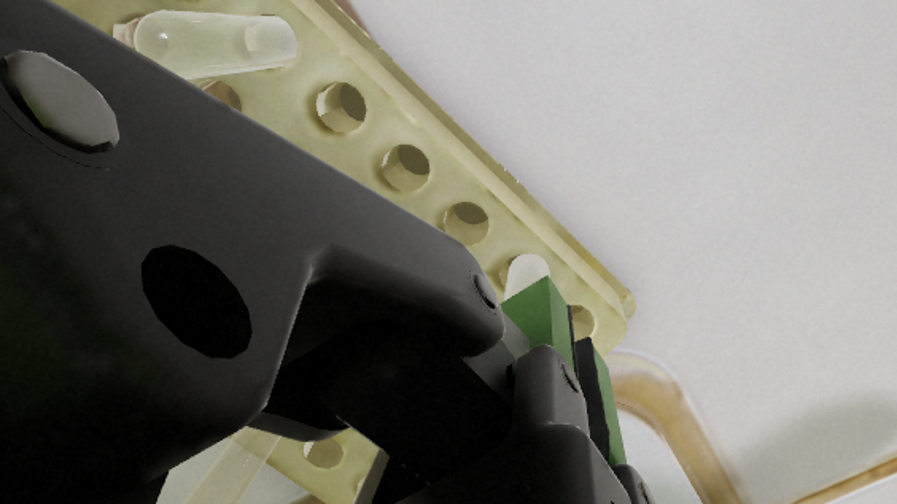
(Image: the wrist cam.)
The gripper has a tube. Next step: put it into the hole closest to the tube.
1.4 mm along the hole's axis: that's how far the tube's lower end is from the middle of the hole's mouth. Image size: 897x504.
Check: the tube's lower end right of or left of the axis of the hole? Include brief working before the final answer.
Leading end at x=529, y=272, hole at x=522, y=276
Gap along the axis ≈ 1.4 mm
Pushed straight in, it lands at x=529, y=270
Its miss has a component of 7.0 px right
Scale that way ≈ 3.58 px/mm
Offset = 7.0 / 3.58 = 2.0 mm
=> Right
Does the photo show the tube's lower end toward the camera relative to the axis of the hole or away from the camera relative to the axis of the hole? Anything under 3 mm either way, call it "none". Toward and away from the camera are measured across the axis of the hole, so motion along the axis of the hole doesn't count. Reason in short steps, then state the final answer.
Leading end at x=529, y=272, hole at x=522, y=276
Gap along the axis ≈ 1.4 mm
Pushed straight in, it lands at x=529, y=270
Its miss has a component of 5.4 px toward the camera
Scale that way ≈ 3.36 px/mm
Offset = 5.4 / 3.36 = 1.6 mm
=> none
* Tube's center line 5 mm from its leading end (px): x=528, y=278
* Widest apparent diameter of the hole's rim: 44 px
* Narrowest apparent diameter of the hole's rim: 41 px
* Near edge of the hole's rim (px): x=522, y=254
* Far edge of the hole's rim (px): x=521, y=296
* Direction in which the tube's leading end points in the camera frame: [-0.02, -0.39, 0.92]
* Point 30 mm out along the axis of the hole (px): x=519, y=320
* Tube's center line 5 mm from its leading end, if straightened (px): x=529, y=278
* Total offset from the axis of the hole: 2.5 mm
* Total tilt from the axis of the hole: 1 degree
